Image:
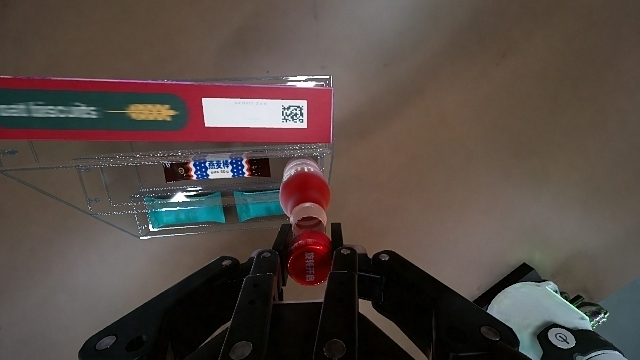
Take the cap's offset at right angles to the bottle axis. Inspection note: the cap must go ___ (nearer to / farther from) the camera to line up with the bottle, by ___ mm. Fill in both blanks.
Nearer to, 4.1 mm

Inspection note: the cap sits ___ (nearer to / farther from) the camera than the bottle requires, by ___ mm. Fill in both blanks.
Farther from, 4.1 mm

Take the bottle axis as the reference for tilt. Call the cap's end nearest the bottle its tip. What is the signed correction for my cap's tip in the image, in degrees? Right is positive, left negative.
-5°
